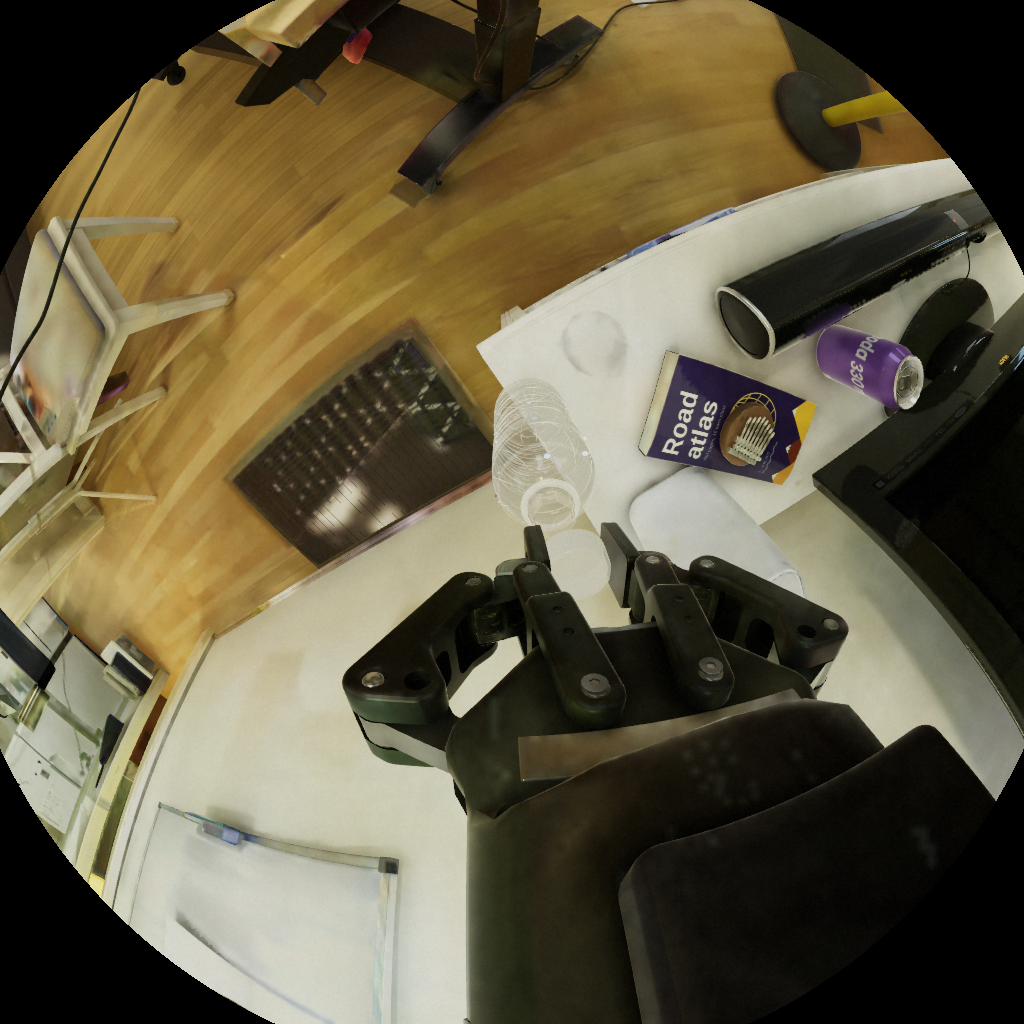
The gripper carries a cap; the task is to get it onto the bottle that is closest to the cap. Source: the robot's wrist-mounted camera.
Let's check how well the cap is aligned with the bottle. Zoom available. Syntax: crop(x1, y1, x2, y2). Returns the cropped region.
crop(480, 460, 630, 610)
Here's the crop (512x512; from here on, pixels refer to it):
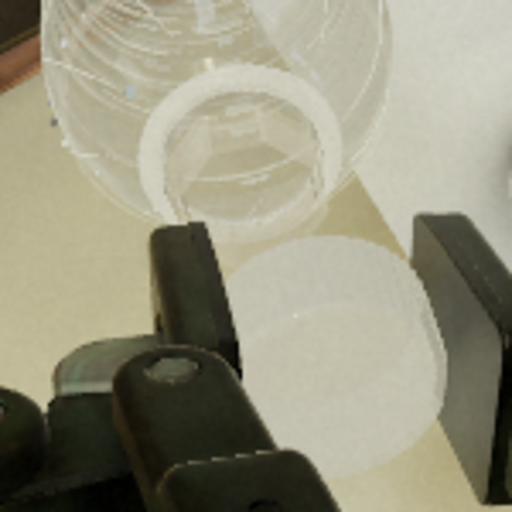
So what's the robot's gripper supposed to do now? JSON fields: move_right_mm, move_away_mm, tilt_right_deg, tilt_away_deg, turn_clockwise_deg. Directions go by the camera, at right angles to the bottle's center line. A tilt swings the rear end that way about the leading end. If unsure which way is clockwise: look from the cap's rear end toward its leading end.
{"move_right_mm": -5.0, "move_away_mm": 1.5, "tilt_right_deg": 0, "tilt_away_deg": 0, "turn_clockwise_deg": 0}
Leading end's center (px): [316, 328]
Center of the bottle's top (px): [250, 204]
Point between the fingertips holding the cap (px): [308, 292]
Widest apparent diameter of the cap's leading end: 230 px
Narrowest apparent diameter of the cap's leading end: 175 px
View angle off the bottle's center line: 34.5°
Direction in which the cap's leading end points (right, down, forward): [-0.03, -0.53, 0.85]
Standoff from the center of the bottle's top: 32.5 mm
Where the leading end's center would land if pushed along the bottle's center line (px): [282, 188]
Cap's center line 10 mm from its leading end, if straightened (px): [328, 380]
